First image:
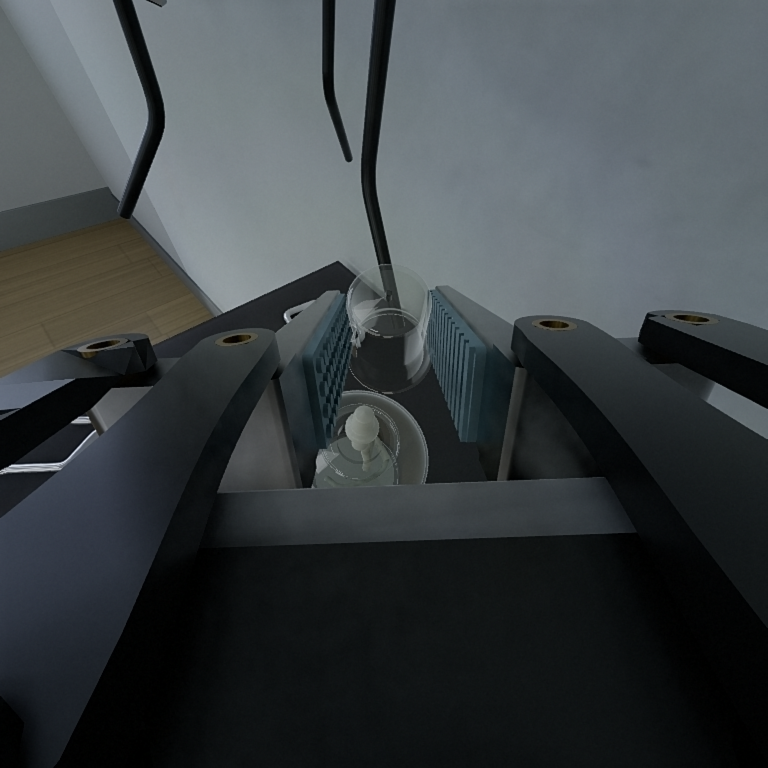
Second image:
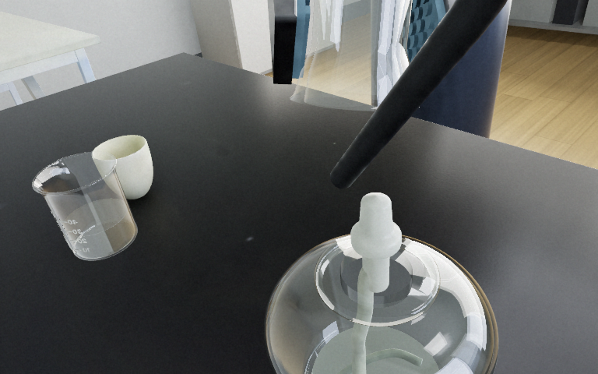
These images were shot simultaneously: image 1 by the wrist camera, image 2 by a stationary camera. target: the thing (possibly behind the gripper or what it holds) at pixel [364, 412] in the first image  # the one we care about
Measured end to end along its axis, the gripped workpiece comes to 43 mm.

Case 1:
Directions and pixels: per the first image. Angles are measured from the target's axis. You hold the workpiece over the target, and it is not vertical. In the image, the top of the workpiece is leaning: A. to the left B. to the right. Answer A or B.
A
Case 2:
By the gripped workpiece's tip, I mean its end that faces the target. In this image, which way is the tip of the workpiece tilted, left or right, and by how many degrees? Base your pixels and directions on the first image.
Right, 5.8 degrees
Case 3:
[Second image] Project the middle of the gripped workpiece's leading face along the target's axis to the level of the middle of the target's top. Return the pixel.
[356, 214]
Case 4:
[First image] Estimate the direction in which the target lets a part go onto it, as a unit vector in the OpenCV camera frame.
[-0.12, 0.52, 0.84]
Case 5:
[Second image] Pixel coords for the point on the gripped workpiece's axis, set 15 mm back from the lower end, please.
[358, 45]
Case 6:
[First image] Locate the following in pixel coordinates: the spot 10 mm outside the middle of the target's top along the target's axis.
[366, 403]
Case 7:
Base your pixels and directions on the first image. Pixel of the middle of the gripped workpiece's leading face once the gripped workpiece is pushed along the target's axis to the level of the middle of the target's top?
[379, 398]
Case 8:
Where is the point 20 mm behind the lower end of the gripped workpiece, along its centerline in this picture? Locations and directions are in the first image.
[389, 330]
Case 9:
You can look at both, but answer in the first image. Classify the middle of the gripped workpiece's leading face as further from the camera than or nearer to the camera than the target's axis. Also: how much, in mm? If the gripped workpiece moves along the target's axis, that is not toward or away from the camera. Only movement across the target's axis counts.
10 mm further
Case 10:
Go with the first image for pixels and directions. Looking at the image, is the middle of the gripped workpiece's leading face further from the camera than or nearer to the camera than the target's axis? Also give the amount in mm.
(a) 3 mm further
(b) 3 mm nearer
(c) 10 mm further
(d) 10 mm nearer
c
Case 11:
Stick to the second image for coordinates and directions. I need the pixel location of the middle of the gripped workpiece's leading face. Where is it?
[353, 103]
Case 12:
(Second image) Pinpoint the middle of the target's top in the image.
[375, 196]
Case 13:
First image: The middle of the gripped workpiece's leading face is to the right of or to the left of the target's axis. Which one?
right
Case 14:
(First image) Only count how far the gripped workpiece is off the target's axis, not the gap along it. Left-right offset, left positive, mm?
-6 mm
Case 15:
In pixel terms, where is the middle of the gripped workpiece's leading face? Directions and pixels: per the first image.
[389, 352]
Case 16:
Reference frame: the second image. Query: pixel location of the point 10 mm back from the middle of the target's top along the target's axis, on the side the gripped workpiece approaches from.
[375, 171]
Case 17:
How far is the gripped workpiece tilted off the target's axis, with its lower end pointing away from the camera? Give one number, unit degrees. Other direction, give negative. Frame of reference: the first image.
16.5
